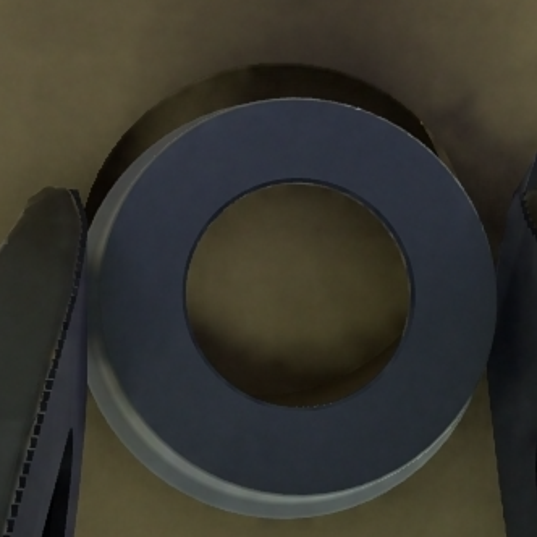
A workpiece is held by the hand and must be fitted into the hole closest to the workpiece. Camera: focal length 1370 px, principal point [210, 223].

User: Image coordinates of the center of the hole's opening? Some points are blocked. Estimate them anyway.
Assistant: [275, 256]
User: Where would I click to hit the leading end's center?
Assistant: [282, 306]
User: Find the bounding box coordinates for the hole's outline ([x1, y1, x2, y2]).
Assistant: [78, 62, 469, 434]
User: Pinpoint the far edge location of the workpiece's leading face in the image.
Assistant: [351, 506]
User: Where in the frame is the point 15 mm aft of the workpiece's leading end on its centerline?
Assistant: [298, 293]
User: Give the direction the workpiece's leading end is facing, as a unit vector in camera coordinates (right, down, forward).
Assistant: [-0.03, 0.13, 0.99]
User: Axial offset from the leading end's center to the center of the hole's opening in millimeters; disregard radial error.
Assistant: 12 mm
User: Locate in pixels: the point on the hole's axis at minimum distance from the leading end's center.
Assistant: [289, 300]
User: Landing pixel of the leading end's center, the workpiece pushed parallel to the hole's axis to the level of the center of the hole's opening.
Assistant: [269, 262]
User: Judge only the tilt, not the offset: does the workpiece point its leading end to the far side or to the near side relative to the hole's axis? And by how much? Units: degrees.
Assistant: far side, 24°
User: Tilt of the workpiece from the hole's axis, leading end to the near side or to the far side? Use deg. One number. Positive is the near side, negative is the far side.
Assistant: -24
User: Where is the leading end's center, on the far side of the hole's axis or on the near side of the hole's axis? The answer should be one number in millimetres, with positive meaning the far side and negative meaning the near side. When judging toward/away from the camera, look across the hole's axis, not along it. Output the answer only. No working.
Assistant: 0
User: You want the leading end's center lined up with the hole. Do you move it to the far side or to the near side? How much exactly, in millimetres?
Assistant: 0 mm
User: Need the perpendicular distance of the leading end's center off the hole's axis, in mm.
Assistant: 1 mm
